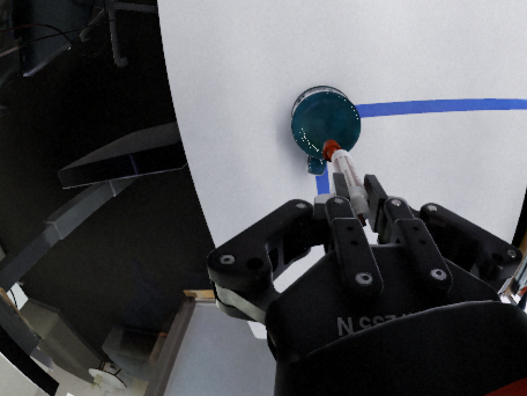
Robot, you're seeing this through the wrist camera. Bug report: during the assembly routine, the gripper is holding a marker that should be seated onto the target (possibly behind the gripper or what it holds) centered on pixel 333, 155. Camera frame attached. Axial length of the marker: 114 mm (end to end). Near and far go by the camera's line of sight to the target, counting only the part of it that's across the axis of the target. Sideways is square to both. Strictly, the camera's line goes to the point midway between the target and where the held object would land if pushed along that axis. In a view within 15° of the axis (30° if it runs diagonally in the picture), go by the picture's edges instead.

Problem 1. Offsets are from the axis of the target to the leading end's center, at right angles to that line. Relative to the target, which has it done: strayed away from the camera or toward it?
away
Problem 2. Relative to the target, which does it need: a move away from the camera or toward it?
toward
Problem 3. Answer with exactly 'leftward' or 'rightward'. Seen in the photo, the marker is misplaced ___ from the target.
rightward
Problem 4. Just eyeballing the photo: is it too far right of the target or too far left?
It's too far right.
